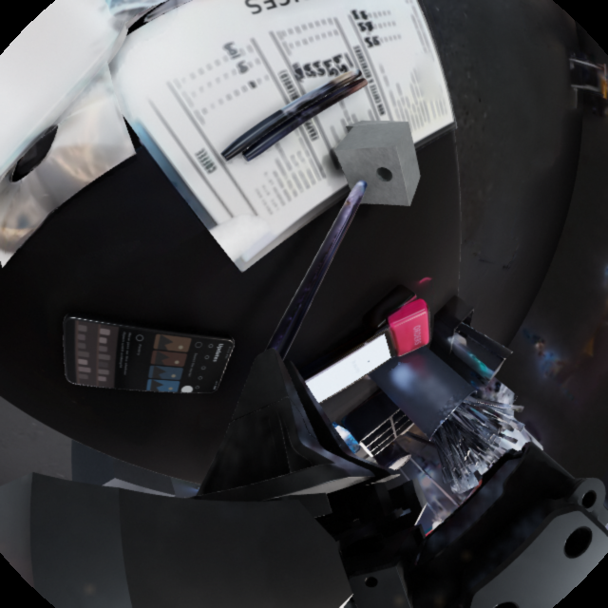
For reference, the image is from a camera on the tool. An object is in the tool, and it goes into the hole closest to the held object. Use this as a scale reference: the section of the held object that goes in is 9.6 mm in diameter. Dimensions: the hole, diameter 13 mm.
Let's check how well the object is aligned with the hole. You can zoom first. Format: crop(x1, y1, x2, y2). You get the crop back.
crop(320, 140, 420, 240)
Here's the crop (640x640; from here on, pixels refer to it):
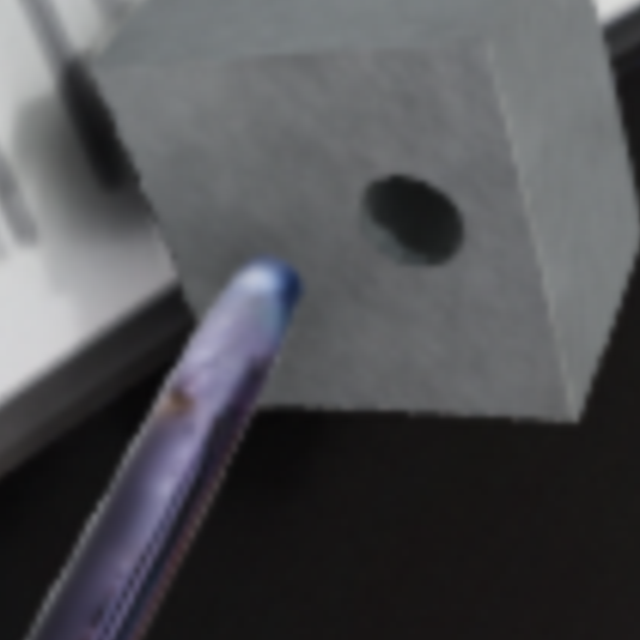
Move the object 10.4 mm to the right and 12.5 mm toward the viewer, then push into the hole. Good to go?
No. Tilt the object's back end 2° away from the viewer, pivoting on its leading end. Then make that move, and slide it straight in.
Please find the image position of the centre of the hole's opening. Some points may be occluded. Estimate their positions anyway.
(409, 222)
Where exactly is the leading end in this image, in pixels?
(271, 280)
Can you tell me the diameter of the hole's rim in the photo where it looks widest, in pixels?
114 px
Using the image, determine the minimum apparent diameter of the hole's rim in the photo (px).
84 px
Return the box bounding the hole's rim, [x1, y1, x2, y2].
[354, 175, 464, 268]
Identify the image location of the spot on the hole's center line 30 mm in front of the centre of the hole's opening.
(327, 380)
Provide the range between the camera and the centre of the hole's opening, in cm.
20.4 cm
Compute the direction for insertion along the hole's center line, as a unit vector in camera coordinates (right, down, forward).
[0.46, -0.83, 0.33]
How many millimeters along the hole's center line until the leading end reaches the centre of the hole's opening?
6.7 mm
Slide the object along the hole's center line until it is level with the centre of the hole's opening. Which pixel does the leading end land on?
(290, 248)
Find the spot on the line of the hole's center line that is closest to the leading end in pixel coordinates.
(392, 254)
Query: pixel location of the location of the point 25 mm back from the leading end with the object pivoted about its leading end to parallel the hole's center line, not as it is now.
(194, 413)
